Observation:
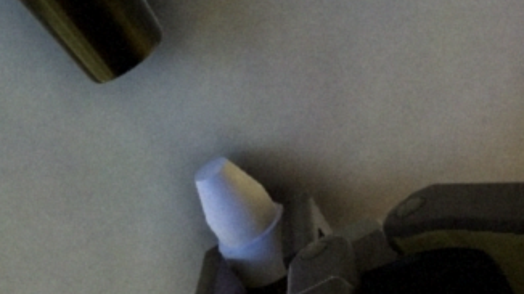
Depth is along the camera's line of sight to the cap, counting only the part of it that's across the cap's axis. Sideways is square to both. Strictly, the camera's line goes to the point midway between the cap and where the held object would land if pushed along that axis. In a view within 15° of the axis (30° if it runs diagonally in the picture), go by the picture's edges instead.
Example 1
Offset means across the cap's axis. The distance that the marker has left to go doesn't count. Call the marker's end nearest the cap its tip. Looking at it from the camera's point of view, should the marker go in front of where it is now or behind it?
front
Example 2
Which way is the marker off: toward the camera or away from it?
Away from the camera, 3.2 mm.
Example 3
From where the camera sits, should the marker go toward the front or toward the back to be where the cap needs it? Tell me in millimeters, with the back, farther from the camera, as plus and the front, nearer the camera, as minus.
-3.2 mm
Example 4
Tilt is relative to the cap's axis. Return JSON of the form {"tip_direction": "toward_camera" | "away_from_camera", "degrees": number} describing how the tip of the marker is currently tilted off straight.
{"tip_direction": "away_from_camera", "degrees": 6}
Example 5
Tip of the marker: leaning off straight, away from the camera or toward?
Away
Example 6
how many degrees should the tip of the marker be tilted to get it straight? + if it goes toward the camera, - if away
+6°
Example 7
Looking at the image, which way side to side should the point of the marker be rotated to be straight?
Left
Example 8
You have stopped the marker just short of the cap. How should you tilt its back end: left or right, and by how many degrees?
Right, 2°
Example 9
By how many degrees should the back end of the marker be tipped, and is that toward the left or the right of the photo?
2°, toward the right.
